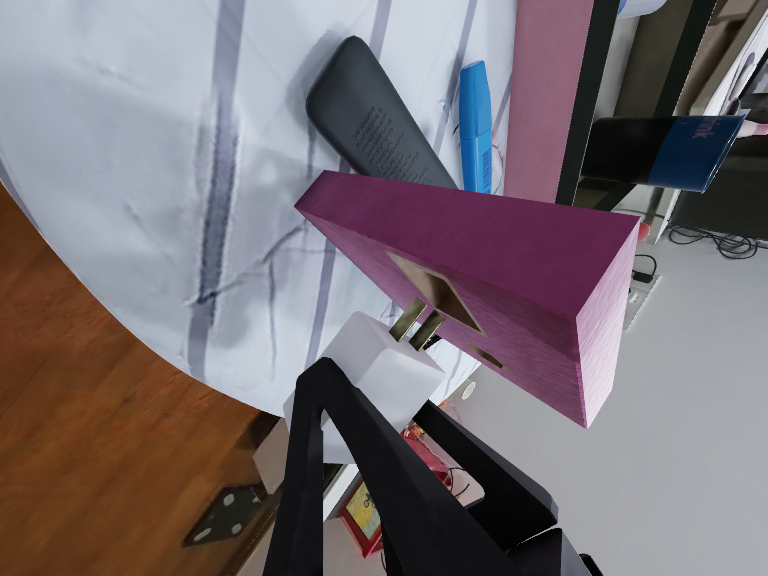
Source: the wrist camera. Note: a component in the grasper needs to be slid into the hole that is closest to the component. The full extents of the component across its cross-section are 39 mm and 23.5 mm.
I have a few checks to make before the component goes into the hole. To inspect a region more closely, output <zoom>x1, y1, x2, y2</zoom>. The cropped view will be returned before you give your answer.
<zoom>260, 200, 560, 500</zoom>
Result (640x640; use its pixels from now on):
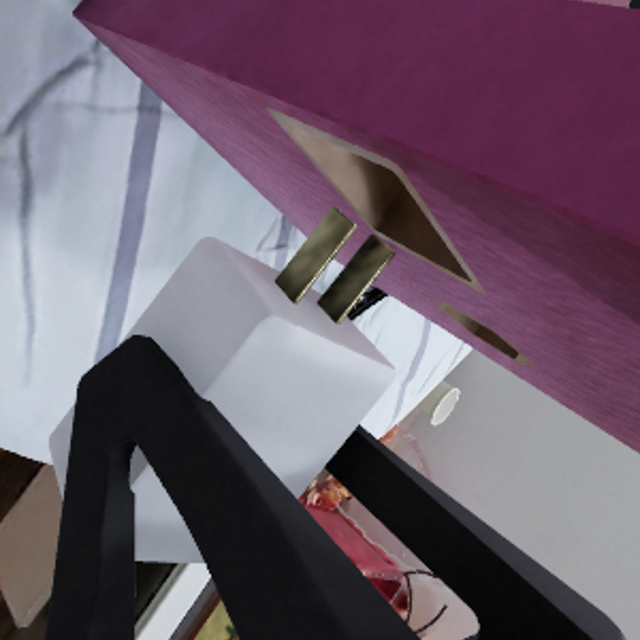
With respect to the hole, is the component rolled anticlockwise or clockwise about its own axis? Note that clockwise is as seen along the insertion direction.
anticlockwise
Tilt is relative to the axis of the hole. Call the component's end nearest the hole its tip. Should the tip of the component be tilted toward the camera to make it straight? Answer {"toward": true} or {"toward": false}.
{"toward": false}
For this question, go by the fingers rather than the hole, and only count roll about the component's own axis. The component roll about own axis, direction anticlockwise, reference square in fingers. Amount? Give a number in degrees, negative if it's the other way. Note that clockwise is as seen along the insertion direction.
14
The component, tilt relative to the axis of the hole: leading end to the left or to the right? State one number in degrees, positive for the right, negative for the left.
2
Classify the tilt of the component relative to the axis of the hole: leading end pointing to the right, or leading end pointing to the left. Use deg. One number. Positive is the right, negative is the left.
2
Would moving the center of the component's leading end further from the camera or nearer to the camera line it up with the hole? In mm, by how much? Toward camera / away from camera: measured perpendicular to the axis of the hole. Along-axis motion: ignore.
2.5 mm nearer
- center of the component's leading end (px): (365, 229)
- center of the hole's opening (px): (382, 206)
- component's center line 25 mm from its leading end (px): (278, 339)
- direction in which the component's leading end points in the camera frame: [0.61, -0.79, -0.09]
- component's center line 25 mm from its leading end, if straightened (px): (280, 347)
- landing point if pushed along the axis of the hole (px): (380, 209)
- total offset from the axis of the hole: 2.5 mm
